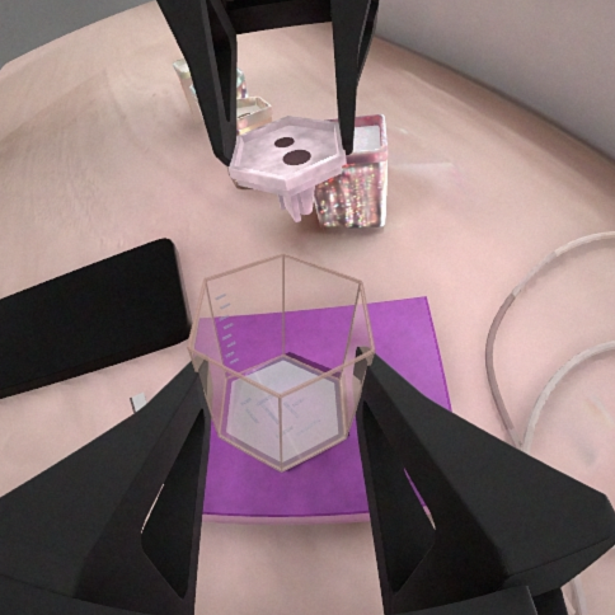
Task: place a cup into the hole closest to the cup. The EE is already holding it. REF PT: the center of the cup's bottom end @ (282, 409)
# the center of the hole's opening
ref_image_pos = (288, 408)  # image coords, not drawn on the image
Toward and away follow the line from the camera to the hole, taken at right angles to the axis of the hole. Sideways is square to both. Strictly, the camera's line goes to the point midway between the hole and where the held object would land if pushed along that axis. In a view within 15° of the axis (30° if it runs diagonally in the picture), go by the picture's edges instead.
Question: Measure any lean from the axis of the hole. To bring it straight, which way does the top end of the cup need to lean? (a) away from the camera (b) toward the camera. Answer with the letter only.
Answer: b
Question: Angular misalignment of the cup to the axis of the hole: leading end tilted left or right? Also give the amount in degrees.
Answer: Left, 13 degrees
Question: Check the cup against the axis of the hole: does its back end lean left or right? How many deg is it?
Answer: Right, 13 degrees
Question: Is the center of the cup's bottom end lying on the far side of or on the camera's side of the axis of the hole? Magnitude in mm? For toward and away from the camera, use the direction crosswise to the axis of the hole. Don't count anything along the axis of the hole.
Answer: Camera's side, 5 mm
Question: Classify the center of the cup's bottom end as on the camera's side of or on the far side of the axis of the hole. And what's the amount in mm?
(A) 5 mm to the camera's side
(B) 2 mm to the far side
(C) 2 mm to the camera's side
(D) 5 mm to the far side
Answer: A
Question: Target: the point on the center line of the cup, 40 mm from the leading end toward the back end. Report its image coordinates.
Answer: (282, 322)
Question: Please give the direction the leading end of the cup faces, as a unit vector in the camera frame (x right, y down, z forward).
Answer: [-0.02, 0.83, 0.55]
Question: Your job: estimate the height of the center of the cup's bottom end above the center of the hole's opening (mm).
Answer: 12 mm
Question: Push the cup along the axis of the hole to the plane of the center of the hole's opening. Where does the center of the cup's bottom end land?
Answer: (289, 422)
